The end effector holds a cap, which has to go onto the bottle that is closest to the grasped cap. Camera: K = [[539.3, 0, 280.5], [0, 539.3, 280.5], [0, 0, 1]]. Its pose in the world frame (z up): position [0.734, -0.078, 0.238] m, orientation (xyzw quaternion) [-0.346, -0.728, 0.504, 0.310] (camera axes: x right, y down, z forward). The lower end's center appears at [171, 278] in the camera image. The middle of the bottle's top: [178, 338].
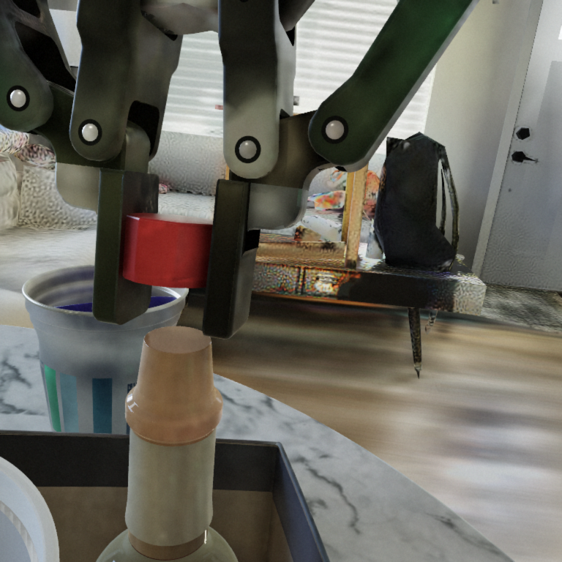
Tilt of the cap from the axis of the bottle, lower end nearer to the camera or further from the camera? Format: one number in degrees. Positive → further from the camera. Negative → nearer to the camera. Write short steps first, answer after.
If it were straight, the cap would be seen about 72° from end-on
It's seen about 80° from end-on
Its back end leans 80 - 72 = 8° further from the camera, so its lower end points nearer to the camera
Answer: -8

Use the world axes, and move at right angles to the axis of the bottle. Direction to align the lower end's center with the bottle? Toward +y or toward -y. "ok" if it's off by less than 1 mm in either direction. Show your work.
Move to the right ≈ 2.4 mm, along [-0.70, 0.71, 0.00]
Move further from the camera ≈ 1.8 mm, along [-0.71, -0.70, 0.00]
y: 2.4 × 0.71 + 1.8 × -0.7 = 0.4 mm
Answer: ok

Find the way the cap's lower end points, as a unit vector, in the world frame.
[0.12, 0.07, -0.99]

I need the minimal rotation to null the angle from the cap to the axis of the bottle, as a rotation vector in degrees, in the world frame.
[-4, 7, 0]

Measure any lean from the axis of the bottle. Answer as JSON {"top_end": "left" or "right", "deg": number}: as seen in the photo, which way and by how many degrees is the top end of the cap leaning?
{"top_end": "right", "deg": 2}

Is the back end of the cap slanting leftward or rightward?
It slants rightward.

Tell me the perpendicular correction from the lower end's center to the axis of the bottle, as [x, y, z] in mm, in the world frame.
[-3.0, 0.4, 0.0]

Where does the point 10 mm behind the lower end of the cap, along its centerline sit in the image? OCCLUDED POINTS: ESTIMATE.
[174, 238]

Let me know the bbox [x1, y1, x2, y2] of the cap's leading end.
[122, 269, 218, 288]

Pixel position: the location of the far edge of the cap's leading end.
[171, 270]

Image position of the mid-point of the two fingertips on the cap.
[172, 320]

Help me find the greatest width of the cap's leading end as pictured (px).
96

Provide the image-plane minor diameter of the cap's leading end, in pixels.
17

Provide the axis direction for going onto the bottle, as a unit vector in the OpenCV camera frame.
[-0.10, 0.95, 0.30]

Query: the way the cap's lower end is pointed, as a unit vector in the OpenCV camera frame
[-0.12, 0.98, 0.17]

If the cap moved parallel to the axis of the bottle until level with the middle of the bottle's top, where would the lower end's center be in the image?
[168, 341]

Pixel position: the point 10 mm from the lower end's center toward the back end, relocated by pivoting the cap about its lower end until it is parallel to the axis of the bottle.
[173, 239]
